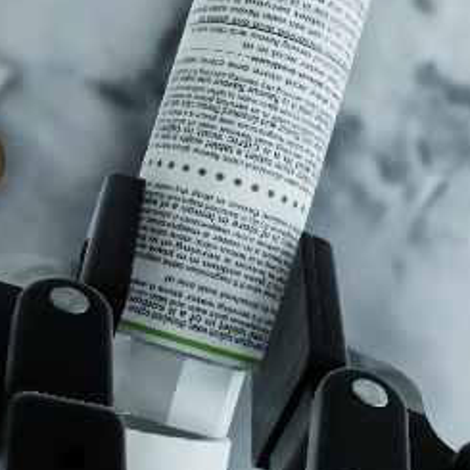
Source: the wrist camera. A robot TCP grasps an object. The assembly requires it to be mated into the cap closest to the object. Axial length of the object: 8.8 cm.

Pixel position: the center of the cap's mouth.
(144, 424)
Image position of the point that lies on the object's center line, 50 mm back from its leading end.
(244, 127)
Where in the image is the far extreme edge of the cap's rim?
(146, 417)
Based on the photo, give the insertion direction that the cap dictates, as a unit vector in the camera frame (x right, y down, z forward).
[-0.19, 0.97, -0.12]
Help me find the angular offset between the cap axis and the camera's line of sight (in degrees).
85°
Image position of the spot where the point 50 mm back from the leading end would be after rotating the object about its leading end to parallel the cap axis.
(214, 120)
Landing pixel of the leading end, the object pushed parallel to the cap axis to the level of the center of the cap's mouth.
(155, 425)
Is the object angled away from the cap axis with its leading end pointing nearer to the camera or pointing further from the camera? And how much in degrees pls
further, 1°
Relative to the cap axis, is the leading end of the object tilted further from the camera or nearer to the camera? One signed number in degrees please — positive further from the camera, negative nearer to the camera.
+1
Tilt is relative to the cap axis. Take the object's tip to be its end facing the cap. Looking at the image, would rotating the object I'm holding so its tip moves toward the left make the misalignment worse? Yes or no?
Yes
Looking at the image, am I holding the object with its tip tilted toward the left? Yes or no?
Yes
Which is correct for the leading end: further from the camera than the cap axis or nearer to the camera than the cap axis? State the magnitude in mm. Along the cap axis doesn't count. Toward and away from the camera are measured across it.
Hard to tell from this view: somewhere between 7.0 mm nearer and 7.0 mm further. I'd look again from closer, or from another side.
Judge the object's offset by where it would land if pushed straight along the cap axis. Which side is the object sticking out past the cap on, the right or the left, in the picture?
right
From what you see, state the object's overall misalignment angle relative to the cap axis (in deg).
6°
